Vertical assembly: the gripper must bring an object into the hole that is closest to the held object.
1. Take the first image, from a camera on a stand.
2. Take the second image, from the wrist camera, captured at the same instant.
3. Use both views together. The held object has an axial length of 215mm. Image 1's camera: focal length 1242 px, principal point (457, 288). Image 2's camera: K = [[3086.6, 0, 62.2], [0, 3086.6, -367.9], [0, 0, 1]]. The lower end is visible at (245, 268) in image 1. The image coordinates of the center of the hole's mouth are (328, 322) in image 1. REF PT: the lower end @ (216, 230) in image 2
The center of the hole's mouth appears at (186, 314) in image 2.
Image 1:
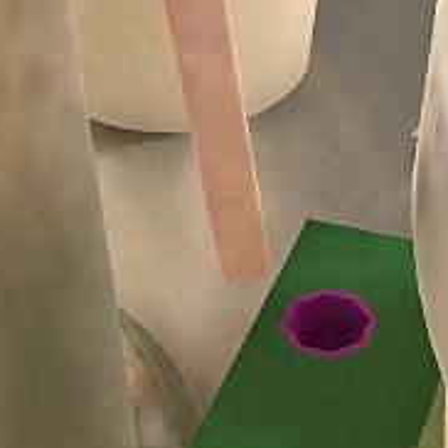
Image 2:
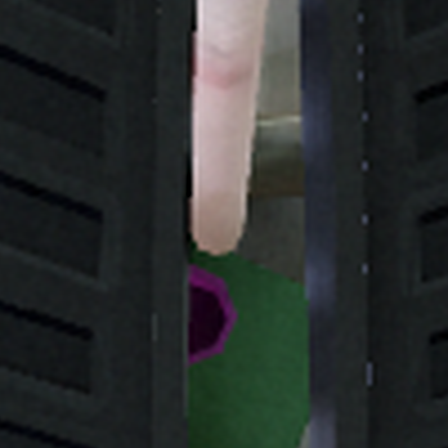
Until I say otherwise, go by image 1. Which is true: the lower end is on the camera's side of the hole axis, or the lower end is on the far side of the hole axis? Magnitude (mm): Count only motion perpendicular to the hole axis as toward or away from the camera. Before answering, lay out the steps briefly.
Lower end at (245, 268), hole at (328, 322)
Gap along the axis ≈ 6.3 mm
Pushed straight in, it lands at (248, 307)
Its miss has a component of 19.6 px away from the camera
Scale that way ≈ 6.17 px/mm
Offset = 19.6 / 6.17 = 3.2 mm
So: 3.2 mm to the far side
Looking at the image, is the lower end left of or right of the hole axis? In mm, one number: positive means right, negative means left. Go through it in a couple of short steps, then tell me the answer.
Lower end at (245, 268), hole at (328, 322)
Gap along the axis ≈ 6.3 mm
Pushed straight in, it lands at (248, 307)
Its miss has a component of 78.6 px left
Scale that way ≈ 8.77 px/mm
Offset = 78.6 / 8.77 = 9.0 mm
So: -9.0
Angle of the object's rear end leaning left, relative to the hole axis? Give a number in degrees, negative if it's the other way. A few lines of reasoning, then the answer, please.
Lower end at (245, 268)
20 mm back along its center line: (218, 125)
If it were straight, that would be at (232, 125)
The difference has a component of 13.5 px left
At about 10.07 px/mm, that's 13.5 / 10.07 = 1.3 mm
Its rear end leans asin(1.3 / 20) = 4° that way, so its lower end points right
So: 4
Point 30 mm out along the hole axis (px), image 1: (322, 110)
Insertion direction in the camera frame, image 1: [-0.05, 0.71, 0.70]
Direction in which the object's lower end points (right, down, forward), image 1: [0.01, 0.71, 0.70]
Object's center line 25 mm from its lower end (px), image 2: (218, 197)
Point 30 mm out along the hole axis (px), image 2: (182, 303)
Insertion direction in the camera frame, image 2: [0.05, 0.25, 0.97]
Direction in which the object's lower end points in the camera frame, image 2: [0.04, 0.31, 0.95]
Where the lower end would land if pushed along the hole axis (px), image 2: (216, 233)
